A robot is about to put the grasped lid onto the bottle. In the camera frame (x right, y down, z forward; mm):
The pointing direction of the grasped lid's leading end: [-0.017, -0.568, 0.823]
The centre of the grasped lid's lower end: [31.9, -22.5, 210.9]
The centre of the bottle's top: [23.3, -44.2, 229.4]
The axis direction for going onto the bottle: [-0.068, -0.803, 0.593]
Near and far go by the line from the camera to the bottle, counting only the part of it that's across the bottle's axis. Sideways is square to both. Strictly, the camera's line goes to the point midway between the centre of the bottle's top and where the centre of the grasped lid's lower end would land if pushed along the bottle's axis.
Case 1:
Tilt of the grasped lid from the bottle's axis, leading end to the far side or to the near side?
Far side

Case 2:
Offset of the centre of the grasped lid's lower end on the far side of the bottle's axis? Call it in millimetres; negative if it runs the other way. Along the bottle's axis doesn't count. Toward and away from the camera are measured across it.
-0.4

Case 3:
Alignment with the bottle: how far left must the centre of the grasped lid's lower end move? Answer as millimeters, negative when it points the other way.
6.9
